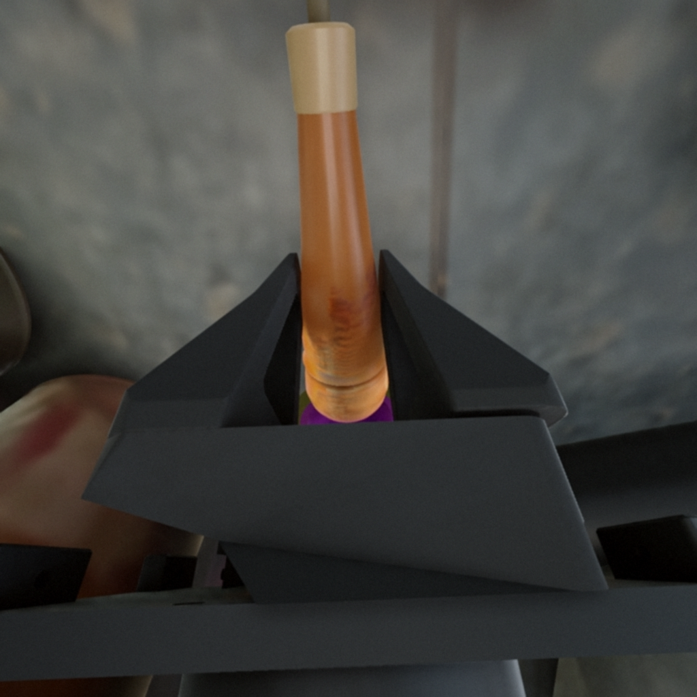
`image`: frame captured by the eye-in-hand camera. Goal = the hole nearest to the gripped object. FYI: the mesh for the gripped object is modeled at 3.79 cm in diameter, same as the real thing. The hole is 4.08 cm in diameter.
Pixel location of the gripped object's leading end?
(348, 396)
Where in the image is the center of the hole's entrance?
(349, 416)
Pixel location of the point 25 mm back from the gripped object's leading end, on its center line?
(345, 358)
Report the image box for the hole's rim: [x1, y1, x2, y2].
[307, 391, 392, 448]
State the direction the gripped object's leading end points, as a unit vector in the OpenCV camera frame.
[0.05, 0.76, 0.65]
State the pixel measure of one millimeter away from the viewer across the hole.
1.4
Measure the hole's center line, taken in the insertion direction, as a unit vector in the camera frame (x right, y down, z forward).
[0.07, 0.87, 0.49]
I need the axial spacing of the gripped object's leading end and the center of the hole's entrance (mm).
9
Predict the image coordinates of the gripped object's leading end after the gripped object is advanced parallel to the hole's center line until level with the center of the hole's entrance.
(349, 410)
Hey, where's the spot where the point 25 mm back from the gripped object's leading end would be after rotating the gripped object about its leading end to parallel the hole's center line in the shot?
(344, 352)
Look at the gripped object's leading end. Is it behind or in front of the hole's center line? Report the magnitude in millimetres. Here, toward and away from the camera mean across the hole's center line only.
5 mm behind
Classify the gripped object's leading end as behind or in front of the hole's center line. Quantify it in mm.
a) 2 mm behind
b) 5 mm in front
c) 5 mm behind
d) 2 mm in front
c
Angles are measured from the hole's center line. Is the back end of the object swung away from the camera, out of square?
No
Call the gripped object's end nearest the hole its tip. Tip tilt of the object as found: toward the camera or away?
As found, the tip is tilted 11° away from the camera.
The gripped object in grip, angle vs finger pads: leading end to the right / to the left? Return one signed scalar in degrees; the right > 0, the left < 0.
1
